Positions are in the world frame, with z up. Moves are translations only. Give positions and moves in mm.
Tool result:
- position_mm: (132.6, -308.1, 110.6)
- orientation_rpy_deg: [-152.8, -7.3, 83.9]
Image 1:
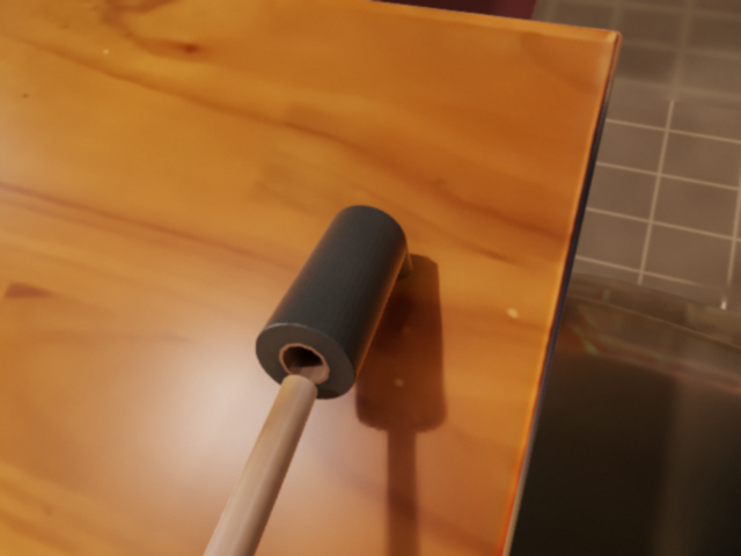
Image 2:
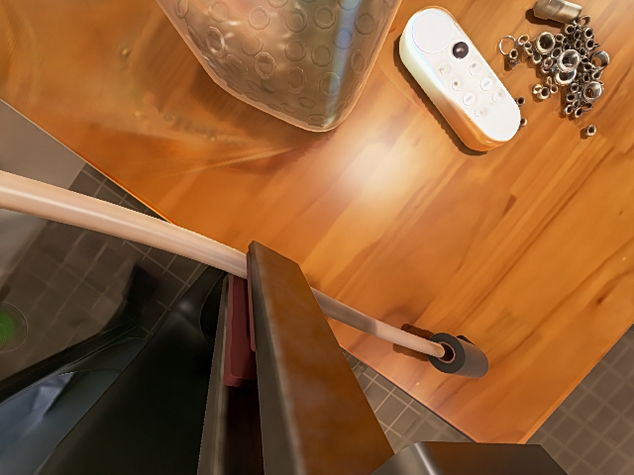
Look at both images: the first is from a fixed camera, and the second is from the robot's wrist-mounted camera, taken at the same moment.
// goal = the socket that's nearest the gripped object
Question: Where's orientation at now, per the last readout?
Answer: [-152.8, -7.3, 83.9]
